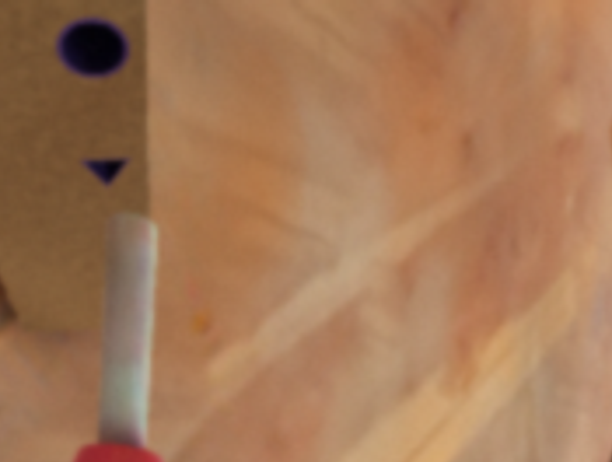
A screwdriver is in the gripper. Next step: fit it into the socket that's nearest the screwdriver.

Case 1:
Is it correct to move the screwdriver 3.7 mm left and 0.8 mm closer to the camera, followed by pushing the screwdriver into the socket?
No. Swing the screwdriver's tail end 8 degrees right, pivoting on its leading end. Then make that move, and guide it straight in.
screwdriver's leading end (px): (131, 226)
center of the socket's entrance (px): (93, 49)
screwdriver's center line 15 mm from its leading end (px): (126, 341)
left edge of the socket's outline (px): (61, 50)
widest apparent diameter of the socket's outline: 63 px
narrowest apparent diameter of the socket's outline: 51 px
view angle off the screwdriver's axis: 64 degrees
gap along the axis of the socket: 20.4 mm
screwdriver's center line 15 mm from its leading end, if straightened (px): (139, 342)
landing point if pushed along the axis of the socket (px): (119, 53)
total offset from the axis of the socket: 3.8 mm
